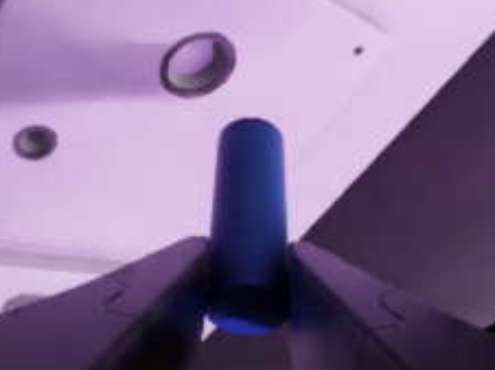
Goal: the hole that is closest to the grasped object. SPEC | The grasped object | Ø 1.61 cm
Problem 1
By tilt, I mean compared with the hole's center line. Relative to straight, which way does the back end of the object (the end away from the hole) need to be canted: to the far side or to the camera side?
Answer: Far side
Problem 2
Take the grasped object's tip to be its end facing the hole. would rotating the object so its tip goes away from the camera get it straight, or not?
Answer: no
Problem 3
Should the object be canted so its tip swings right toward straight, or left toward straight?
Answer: Left
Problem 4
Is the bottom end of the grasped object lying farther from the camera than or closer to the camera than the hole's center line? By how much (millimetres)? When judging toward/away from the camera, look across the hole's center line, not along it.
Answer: 4 mm farther
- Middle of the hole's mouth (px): x=198, y=65
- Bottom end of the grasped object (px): x=250, y=142
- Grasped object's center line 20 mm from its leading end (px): x=249, y=200
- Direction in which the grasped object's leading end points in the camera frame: [-0.04, -0.72, 0.69]
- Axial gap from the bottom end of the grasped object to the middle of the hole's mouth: 29 mm
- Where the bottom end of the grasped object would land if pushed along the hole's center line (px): x=212, y=71
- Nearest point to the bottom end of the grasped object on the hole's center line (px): x=235, y=138
